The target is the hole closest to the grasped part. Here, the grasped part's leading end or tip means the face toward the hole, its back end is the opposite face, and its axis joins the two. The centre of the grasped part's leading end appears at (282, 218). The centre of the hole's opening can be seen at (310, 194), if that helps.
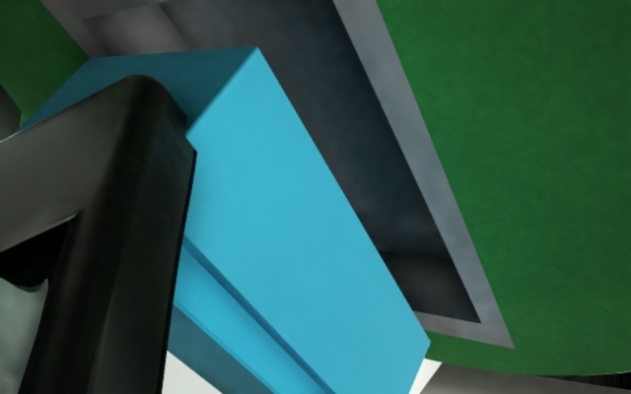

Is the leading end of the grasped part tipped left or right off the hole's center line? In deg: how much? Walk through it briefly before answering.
Leading end at (282, 218)
20 mm back along its center line: (211, 330)
If it were straight, that would be at (221, 334)
The difference has a component of 11.5 px left
At about 7.23 px/mm, that's 11.5 / 7.23 = 1.6 mm
Its back end leans asin(1.6 / 20) = 5° that way, so its leading end points right
So: Right, 5°
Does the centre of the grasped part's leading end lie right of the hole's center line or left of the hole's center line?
Left
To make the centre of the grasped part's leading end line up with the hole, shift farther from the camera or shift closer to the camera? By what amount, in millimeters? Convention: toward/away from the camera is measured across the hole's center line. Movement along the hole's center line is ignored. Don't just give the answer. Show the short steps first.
Leading end at (282, 218), hole at (310, 194)
Gap along the axis ≈ 3.6 mm
Pushed straight in, it lands at (291, 200)
Its miss has a component of 13.4 px farther from the camera
Scale that way ≈ 3.05 px/mm
Offset = 13.4 / 3.05 = 4.4 mm
So: Closer, 4.4 mm
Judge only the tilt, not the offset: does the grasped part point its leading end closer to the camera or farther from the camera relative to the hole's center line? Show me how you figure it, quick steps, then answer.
Leading end at (282, 218)
20 mm back along its center line: (211, 330)
If it were straight, that would be at (221, 334)
The difference has a component of 1.1 px farther from the camera
At about 1.6 px/mm, that's 1.1 / 1.6 = 0.7 mm
Its back end leans asin(0.7 / 20) = 2° that way, so its leading end points closer to the camera
So: Closer
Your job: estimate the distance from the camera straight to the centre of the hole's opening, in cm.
8.3 cm
